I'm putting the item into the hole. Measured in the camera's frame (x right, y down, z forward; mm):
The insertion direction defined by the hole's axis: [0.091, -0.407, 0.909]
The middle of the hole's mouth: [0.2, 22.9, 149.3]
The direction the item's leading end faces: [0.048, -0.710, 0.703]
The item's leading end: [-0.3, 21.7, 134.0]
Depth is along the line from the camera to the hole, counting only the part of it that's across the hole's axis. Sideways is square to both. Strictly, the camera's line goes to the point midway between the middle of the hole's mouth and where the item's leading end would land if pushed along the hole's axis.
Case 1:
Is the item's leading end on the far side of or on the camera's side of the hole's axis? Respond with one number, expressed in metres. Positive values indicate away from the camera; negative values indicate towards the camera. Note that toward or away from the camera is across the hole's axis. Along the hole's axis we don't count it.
-0.0074
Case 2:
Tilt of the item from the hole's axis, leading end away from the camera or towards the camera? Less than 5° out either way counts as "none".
Towards
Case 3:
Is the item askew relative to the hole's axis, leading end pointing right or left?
Left
